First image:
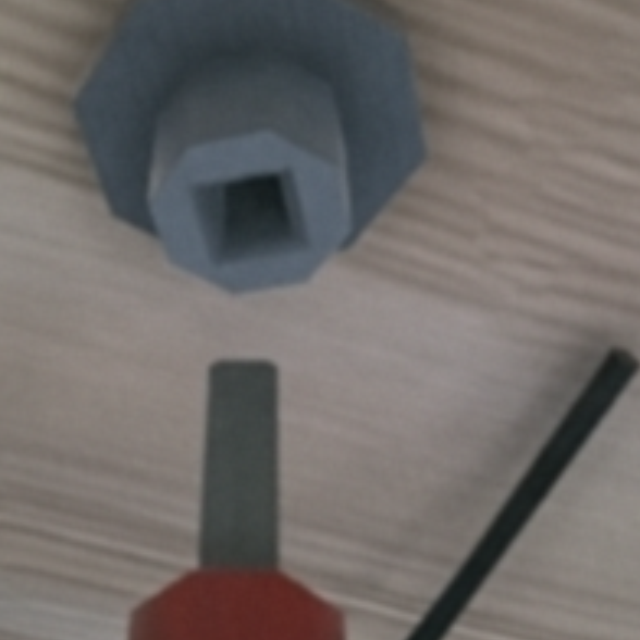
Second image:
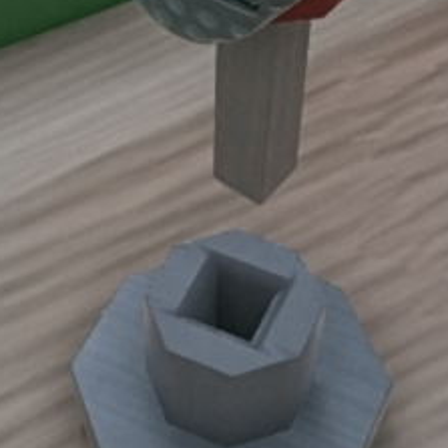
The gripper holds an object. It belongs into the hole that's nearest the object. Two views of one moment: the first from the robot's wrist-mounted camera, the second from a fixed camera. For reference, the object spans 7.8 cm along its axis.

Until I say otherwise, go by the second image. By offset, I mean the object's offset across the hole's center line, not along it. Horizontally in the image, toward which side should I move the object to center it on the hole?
The left.
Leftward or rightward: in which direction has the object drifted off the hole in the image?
Rightward
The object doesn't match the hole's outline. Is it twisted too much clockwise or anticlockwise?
clockwise
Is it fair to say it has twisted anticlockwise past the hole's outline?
No
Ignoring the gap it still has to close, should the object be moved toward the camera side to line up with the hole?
No
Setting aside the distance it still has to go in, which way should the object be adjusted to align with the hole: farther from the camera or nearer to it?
Farther
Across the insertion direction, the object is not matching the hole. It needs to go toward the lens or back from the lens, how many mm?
Back from the lens, 2 mm.
